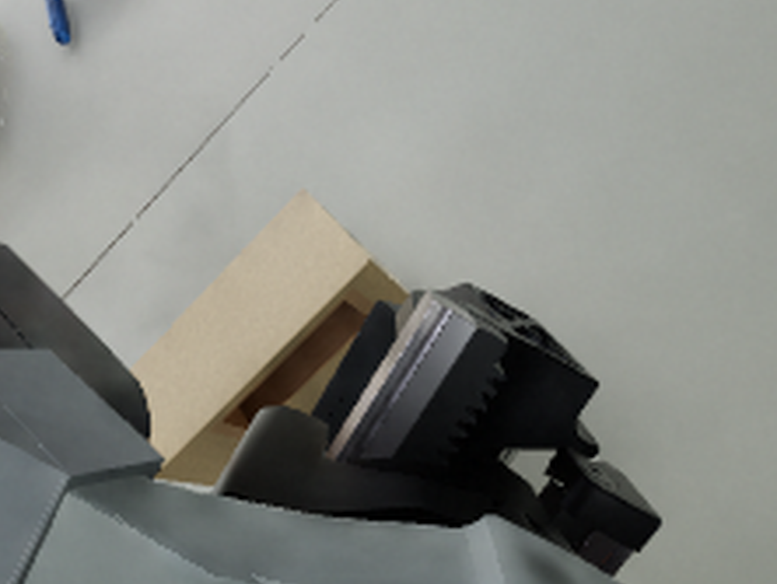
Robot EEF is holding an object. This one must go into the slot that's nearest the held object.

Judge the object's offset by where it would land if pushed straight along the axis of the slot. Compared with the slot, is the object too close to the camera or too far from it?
Too close
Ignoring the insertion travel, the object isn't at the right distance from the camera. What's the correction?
Move it farther from the camera.
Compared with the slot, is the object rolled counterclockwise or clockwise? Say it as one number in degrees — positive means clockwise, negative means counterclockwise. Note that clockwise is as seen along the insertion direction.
-13
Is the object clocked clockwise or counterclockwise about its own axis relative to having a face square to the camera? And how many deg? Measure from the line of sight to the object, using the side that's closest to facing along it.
Counterclockwise, 21°
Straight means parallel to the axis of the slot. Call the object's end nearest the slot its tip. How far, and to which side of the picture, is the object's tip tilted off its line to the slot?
12° to the left
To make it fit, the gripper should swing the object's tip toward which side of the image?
Right
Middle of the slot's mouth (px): (297, 369)
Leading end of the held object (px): (340, 393)
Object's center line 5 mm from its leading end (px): (353, 404)
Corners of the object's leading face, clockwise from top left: (376, 299), (409, 305), (309, 471), (270, 481)
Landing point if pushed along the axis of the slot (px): (277, 312)
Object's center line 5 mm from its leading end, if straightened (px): (350, 407)
